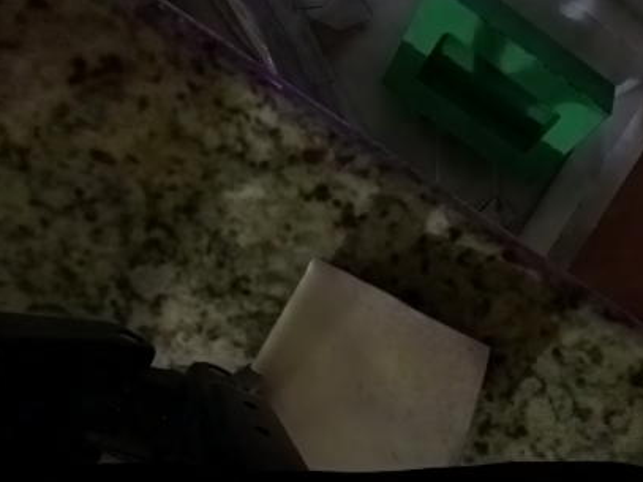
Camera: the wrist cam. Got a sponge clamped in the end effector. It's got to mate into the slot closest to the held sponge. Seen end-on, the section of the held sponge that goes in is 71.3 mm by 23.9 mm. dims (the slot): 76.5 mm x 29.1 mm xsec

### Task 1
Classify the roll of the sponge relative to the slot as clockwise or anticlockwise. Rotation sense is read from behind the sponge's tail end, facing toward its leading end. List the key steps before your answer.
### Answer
Across its leading end, its midline runs from (309, 272) to (477, 356)
Matched to the slot, that would run from (312, 265) to (469, 361)
So it's rolled about 8° anticlockwise
Answer: anticlockwise
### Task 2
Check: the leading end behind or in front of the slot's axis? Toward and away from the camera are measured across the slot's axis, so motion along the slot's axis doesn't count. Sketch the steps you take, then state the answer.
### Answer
Leading end at (393, 314), slot at (487, 96)
Gap along the axis ≈ 150.1 mm
Pushed straight in, it lands at (485, 103)
Its miss has a component of 7.6 px away from the viewer
Scale that way ≈ 1.86 px/mm
Offset = 7.6 / 1.86 = 4.1 mm
Answer: behind
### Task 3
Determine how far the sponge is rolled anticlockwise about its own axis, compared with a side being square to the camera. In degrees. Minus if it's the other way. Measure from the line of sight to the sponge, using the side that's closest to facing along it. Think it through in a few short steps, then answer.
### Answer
Across its leading end, its midline runs from (309, 272) to (477, 356)
Square to the camera, that would run from (307, 279) to (482, 351)
So it's rolled about 7° clockwise
Answer: -7
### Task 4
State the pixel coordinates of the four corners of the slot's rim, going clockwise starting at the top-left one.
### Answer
(444, 28), (564, 116), (524, 154), (415, 77)
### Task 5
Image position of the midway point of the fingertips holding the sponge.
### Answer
(337, 438)
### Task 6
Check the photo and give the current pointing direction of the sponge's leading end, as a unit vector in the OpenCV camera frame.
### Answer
[0.38, -0.76, 0.53]
